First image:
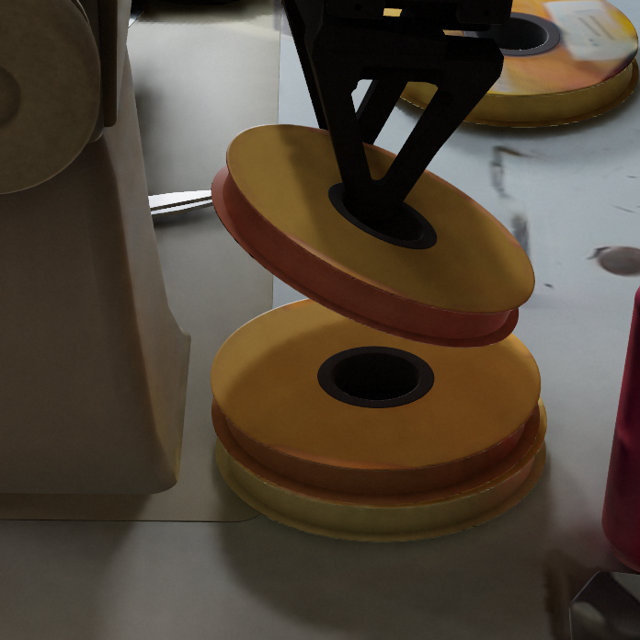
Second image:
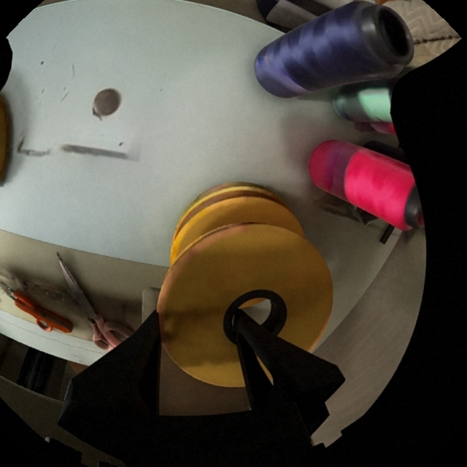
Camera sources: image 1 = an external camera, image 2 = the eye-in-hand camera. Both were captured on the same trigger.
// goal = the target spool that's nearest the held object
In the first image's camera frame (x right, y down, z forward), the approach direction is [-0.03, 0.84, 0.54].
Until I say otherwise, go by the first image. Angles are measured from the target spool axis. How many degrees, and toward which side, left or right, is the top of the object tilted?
23.1 degrees, right
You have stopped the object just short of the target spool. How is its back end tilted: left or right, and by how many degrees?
Right, 23.1°
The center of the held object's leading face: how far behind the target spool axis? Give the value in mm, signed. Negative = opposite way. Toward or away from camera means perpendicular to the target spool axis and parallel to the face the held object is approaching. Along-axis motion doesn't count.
4.9
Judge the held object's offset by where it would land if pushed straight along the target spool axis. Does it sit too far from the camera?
Yes.
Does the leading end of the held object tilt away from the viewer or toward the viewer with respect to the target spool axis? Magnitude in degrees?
toward, 5.1 degrees
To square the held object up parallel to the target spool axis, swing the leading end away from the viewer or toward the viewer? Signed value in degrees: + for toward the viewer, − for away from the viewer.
-5.1
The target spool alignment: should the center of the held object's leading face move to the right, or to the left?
right
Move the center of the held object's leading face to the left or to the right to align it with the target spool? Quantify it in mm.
right, 4.7 mm
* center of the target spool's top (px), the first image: x=375, y=376
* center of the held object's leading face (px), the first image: x=365, y=251
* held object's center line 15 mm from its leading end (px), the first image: x=383, y=216
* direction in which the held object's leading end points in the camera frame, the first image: [-0.42, 0.80, 0.42]
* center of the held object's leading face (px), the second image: x=249, y=310
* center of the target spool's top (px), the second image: x=242, y=263
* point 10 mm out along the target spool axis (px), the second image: x=244, y=270
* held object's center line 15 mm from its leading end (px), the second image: x=256, y=320
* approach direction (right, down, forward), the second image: [-0.20, -0.48, 0.85]
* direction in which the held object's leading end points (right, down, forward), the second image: [-0.23, -0.09, 0.97]
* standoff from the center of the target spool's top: 49.2 mm
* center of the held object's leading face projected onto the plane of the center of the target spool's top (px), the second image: x=235, y=267
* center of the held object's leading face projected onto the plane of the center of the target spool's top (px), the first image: x=363, y=368
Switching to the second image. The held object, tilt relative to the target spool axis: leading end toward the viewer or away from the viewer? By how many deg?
away, 21.8 degrees
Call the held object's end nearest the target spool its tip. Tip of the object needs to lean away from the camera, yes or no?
No
